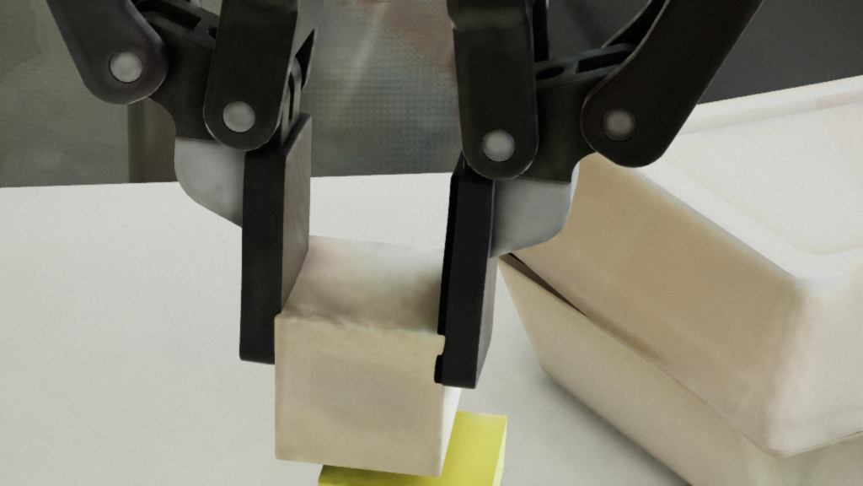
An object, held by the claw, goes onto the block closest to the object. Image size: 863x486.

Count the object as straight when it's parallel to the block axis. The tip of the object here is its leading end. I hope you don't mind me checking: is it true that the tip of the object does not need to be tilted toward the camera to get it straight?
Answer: No

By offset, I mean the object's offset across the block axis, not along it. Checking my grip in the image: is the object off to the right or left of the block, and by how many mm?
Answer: Left, 7.9 mm
